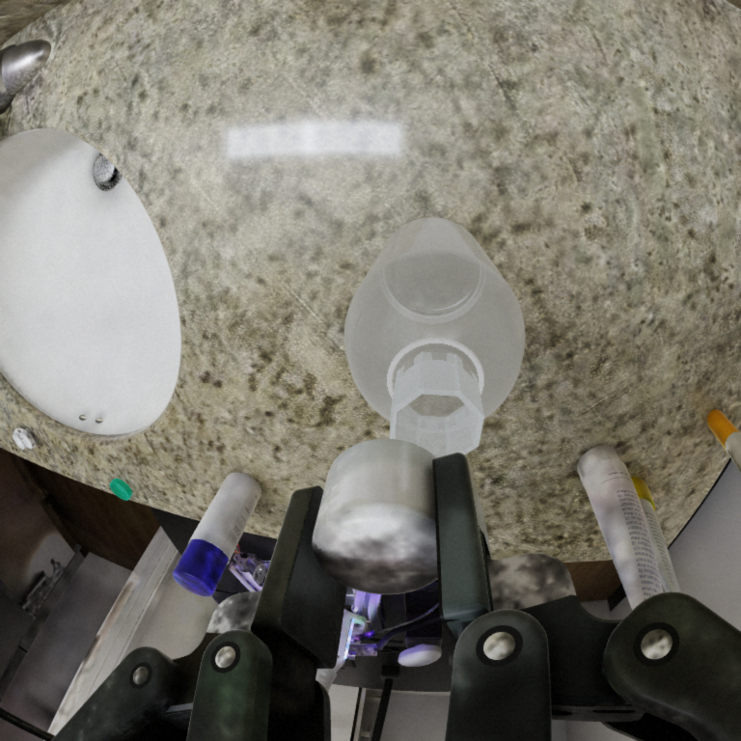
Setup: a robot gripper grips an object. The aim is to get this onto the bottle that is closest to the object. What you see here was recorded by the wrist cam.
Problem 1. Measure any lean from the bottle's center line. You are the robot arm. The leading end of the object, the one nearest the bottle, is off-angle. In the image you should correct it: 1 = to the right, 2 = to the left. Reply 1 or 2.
1
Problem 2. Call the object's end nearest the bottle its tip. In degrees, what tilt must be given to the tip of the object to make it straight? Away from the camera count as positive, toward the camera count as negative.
-4°
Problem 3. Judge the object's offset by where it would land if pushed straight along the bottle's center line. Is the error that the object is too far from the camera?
Yes
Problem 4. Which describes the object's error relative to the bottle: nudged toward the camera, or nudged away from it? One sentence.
It's nudged away from the camera.
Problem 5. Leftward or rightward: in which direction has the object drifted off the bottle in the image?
Leftward
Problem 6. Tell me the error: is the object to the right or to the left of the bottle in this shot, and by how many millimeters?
To the left, 10.5 millimeters
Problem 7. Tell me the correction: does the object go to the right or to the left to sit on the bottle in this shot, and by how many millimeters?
To the right, 10.5 millimeters
